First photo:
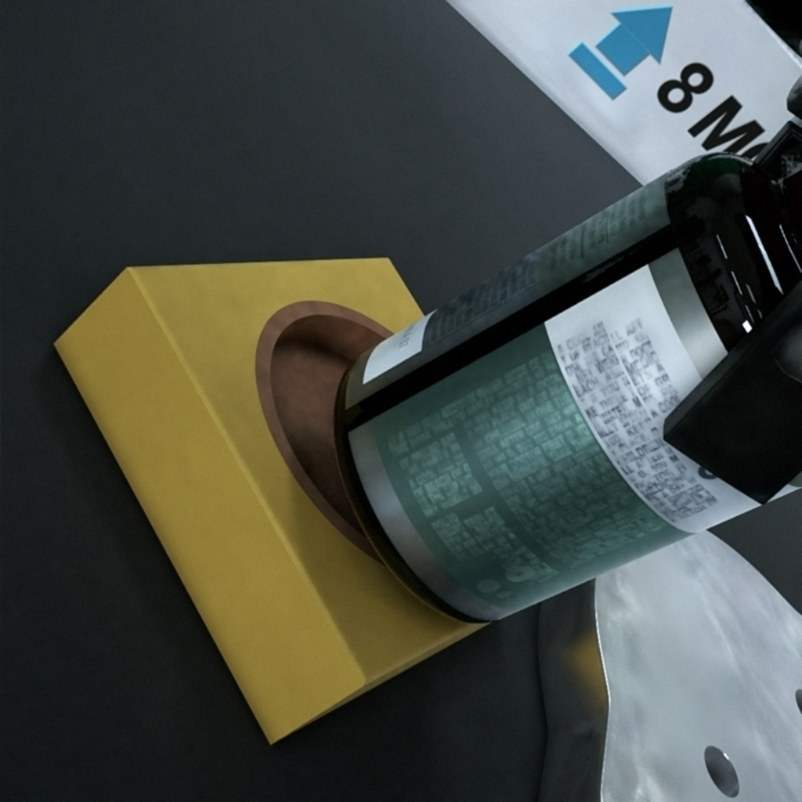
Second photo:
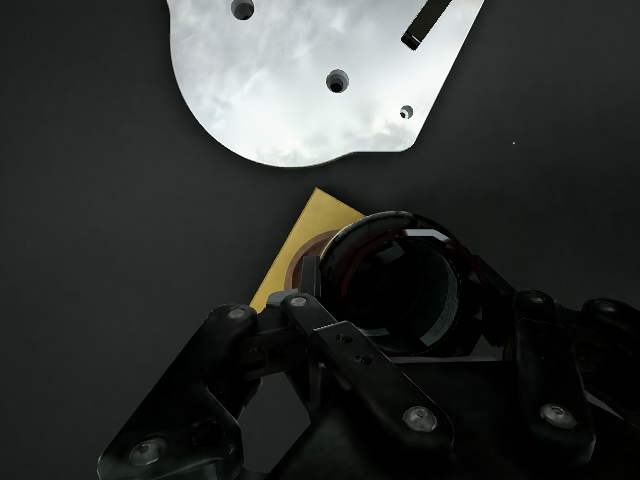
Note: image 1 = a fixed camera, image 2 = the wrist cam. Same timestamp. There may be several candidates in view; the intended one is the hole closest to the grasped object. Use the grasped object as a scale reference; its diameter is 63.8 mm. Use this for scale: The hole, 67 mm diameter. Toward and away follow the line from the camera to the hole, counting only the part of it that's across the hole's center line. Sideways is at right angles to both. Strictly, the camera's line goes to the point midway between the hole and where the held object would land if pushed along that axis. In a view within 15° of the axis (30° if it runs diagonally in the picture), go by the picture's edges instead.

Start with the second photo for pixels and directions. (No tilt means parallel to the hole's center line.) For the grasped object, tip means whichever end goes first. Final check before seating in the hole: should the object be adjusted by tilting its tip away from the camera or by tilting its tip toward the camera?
It should be adjusted by tilting its tip 7.7° toward the camera.
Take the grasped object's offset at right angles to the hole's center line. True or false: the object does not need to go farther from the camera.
False
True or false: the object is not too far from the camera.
True
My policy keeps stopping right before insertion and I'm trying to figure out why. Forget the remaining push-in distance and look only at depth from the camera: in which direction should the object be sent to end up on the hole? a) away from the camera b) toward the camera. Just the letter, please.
a
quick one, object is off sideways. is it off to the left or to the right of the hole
to the right
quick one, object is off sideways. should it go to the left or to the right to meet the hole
to the left
